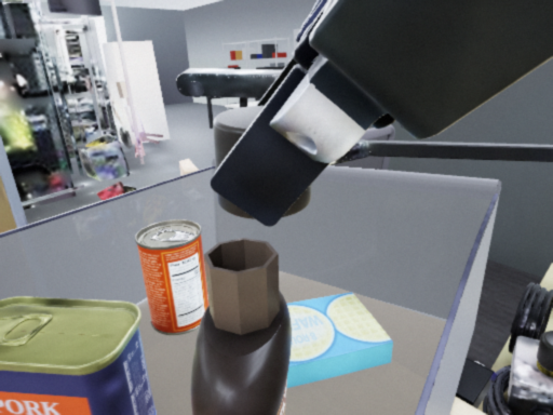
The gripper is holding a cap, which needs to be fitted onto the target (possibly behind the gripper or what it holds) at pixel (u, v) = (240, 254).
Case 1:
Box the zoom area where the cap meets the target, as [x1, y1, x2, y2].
[140, 130, 350, 340]
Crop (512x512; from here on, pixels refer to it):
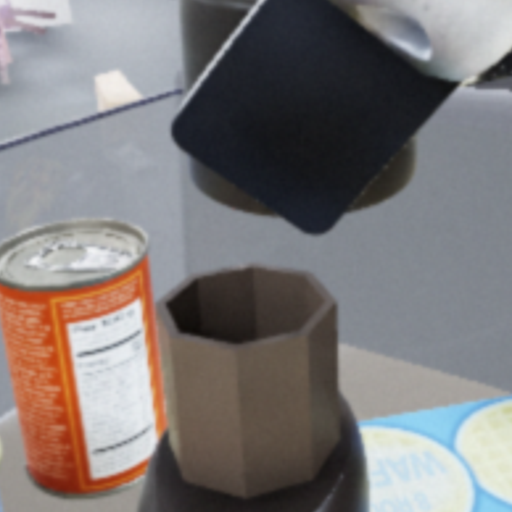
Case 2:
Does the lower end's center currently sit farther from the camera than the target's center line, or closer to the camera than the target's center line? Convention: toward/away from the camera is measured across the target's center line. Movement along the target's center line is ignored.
Farther
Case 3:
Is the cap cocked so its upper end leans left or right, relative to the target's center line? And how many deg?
0°
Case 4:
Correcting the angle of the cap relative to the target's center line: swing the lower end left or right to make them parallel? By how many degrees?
0°
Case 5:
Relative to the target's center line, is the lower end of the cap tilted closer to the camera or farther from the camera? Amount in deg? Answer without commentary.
Farther, 7°
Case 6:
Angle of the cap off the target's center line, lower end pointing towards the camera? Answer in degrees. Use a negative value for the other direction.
-7
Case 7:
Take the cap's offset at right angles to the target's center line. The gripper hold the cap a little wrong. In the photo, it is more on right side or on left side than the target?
Right side
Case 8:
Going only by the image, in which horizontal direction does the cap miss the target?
Rightward
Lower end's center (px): (302, 163)
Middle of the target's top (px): (244, 302)
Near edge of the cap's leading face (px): (310, 220)
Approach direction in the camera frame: [0.03, 0.93, 0.37]
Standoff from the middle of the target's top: 19 mm
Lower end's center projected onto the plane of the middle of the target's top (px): (308, 290)
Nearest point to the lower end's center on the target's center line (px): (235, 173)
